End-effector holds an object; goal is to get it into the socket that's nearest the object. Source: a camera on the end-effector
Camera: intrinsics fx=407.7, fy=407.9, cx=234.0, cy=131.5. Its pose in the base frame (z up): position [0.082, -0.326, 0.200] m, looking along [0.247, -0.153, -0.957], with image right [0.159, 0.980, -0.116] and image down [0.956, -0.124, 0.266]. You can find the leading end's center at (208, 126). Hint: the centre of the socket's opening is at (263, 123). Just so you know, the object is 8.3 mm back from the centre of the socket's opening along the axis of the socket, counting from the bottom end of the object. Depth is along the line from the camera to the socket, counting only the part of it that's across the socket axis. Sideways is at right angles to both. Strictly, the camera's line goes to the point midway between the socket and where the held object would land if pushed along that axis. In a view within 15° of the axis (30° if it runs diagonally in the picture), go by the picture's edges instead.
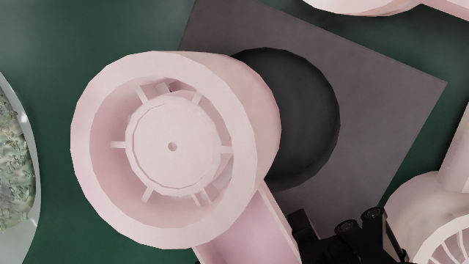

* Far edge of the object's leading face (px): (182, 188)
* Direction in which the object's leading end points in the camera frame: [0.26, -0.18, 0.95]
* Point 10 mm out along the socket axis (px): (262, 129)
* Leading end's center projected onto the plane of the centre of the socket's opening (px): (212, 122)
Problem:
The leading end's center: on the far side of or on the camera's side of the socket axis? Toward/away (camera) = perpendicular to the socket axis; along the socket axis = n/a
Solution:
Far side
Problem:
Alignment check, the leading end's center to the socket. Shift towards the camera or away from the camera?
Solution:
Towards
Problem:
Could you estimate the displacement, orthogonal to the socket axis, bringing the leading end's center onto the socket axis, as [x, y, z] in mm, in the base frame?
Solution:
[3.5, 22.0, 0.0]
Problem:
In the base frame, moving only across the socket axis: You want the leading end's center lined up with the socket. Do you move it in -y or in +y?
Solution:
+y
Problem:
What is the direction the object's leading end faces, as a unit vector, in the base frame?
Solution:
[0.10, 0.13, -0.99]
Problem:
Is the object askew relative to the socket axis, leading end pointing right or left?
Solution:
Right
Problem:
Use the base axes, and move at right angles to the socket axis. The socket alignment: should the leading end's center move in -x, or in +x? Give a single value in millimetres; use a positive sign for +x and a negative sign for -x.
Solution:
+3.5
